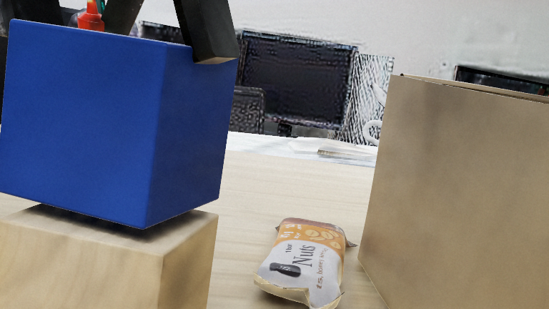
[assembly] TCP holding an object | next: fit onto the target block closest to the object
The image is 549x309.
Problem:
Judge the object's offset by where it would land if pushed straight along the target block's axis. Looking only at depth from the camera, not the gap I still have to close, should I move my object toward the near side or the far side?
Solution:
Toward the near side.

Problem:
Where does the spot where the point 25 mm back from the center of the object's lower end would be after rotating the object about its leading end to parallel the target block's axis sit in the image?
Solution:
(124, 119)

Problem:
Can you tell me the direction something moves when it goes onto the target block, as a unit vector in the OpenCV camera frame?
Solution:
[-0.14, 0.98, 0.15]

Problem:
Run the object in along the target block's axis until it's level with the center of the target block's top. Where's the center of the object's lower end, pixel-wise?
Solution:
(114, 209)

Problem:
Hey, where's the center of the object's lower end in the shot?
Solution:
(115, 196)

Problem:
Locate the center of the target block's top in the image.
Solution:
(118, 215)

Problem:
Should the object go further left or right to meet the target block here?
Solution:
right

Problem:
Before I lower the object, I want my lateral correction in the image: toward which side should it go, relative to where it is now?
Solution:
The right.

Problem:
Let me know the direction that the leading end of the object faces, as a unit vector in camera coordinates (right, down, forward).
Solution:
[-0.15, 0.98, 0.15]

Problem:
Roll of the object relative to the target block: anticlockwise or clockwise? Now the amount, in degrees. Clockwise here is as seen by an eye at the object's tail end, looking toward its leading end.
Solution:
7 degrees clockwise

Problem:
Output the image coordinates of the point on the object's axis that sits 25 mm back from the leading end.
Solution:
(124, 119)

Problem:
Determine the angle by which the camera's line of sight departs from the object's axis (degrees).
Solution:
76

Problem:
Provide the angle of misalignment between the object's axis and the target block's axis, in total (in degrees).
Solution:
0
